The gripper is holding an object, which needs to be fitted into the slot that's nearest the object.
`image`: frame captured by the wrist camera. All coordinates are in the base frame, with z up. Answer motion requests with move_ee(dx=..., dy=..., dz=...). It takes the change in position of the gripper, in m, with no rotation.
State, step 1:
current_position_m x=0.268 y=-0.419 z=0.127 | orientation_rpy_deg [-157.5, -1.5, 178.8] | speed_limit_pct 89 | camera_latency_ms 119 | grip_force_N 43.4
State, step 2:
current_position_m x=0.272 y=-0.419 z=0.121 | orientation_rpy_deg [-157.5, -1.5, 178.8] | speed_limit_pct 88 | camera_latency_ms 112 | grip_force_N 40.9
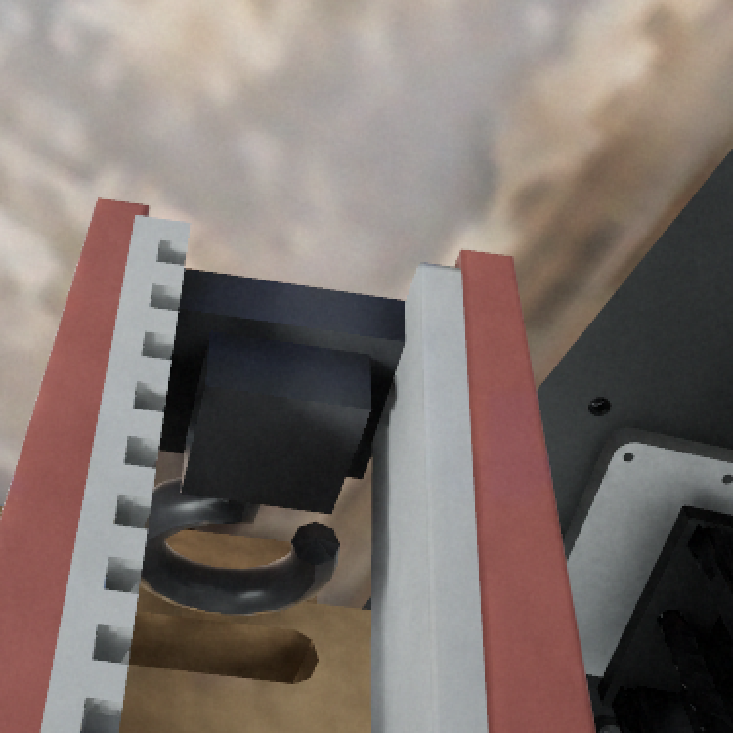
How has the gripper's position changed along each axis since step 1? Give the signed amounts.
x=0.004 y=0.000 z=-0.006
